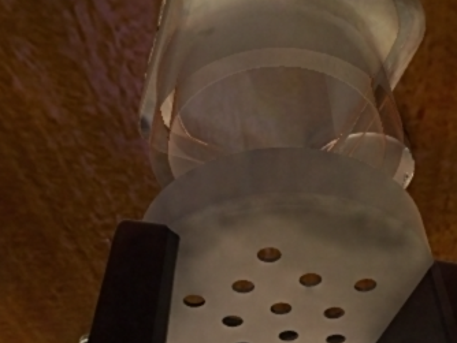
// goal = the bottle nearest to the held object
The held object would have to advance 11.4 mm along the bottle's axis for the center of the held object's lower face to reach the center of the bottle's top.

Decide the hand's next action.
Move the held object 8 mm toward the camera. Then guide it straight on.
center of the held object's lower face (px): (281, 252)
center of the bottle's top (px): (277, 158)
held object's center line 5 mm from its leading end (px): (282, 280)
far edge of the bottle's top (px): (281, 239)
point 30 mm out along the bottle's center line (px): (288, 341)
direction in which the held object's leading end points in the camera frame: [-0.03, -0.71, 0.70]
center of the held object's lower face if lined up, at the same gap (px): (280, 216)
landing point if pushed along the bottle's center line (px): (278, 195)
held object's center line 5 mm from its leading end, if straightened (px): (283, 280)
